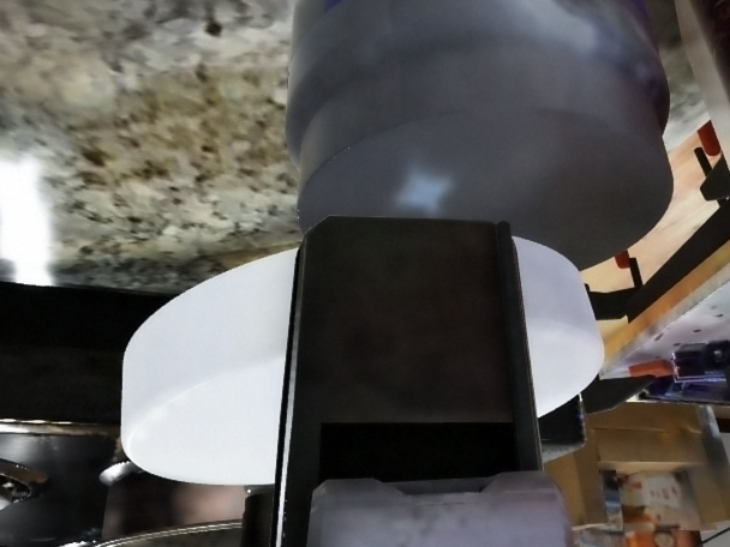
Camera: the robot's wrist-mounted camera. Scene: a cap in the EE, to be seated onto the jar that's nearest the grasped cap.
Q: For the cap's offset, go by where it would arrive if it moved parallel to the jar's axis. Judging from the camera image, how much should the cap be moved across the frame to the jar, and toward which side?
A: 19.0 mm toward the right
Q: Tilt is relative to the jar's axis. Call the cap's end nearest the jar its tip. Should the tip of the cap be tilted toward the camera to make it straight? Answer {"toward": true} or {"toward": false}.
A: {"toward": true}
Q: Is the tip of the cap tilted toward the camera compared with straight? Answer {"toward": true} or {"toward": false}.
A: {"toward": false}
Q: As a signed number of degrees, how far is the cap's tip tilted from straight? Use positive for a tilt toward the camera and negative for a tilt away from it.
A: -2°
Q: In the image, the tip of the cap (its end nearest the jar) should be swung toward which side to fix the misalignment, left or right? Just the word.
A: right
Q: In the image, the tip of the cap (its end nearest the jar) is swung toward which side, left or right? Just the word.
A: left
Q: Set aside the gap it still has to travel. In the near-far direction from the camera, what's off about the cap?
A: It's too far from the camera.
